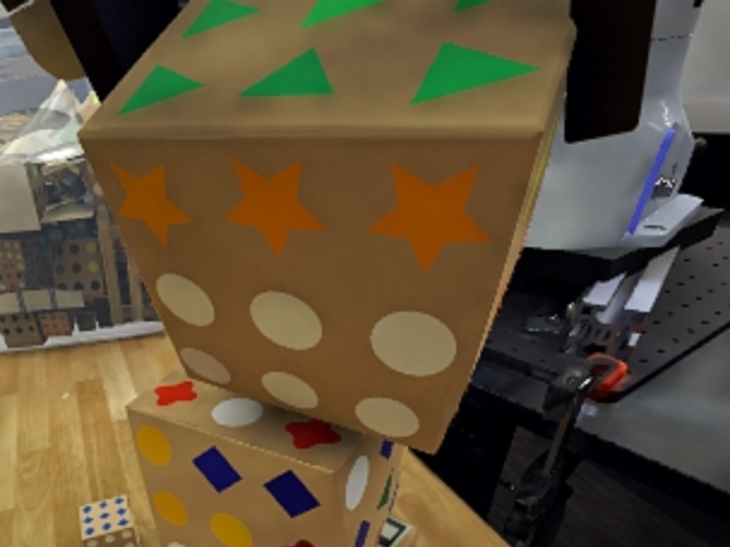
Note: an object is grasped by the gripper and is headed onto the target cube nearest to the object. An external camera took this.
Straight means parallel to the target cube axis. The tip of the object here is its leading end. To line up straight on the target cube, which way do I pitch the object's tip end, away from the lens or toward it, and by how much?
Toward the lens, 22°

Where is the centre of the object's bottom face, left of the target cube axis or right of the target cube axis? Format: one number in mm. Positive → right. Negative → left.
+16.6

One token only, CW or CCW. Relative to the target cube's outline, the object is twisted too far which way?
CCW

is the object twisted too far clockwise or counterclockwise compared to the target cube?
counterclockwise

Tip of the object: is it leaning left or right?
Right.

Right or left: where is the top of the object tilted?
left

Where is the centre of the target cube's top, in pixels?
[279, 375]

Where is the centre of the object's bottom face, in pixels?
[350, 319]

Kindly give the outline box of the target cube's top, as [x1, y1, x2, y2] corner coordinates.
[121, 316, 428, 471]

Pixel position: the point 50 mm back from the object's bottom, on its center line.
[345, 59]

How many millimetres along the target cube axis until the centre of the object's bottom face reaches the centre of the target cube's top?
15.5 mm

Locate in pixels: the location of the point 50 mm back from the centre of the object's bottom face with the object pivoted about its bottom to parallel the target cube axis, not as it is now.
[368, 26]

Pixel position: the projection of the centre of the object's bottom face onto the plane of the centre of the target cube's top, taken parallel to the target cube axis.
[346, 380]
